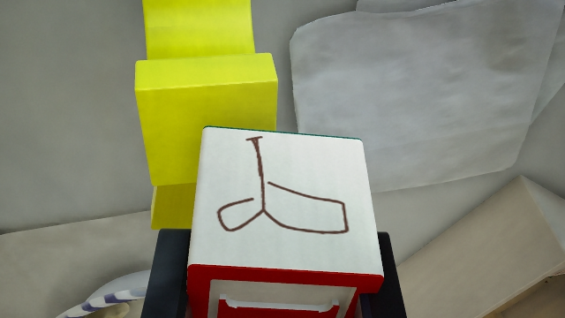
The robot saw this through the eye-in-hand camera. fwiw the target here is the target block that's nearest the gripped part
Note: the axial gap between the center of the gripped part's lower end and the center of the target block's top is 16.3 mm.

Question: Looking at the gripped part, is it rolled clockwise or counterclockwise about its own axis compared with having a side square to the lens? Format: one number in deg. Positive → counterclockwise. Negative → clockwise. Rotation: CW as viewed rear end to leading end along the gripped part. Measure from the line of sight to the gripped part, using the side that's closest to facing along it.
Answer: -7
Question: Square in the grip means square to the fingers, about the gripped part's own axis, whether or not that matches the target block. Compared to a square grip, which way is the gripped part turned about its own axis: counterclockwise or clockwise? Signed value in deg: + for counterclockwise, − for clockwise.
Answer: -6
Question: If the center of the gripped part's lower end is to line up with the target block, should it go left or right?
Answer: Left
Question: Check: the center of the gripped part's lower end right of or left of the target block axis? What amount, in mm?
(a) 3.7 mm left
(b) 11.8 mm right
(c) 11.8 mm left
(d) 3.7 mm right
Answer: b
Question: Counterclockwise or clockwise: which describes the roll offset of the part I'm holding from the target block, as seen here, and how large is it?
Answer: Clockwise, 5°.
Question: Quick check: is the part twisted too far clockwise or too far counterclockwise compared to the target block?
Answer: clockwise
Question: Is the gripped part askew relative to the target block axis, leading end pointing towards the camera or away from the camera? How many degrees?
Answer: Towards, 1 deg
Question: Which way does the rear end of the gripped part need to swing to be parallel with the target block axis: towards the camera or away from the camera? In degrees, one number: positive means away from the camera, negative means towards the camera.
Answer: -1
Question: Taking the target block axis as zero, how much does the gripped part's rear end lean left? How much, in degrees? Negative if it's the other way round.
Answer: 8
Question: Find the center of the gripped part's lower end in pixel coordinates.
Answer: [274, 184]
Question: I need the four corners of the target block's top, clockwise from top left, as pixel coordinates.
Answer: [133, 88], [279, 79], [275, 177], [151, 188]
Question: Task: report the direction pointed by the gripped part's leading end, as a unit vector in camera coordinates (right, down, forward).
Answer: [-0.02, -0.73, 0.69]
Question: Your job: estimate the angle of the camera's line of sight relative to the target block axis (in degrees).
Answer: 43 deg
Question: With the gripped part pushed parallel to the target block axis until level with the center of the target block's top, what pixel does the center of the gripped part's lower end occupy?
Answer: [264, 130]
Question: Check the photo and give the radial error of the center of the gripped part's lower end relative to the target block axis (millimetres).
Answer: 11.8 mm
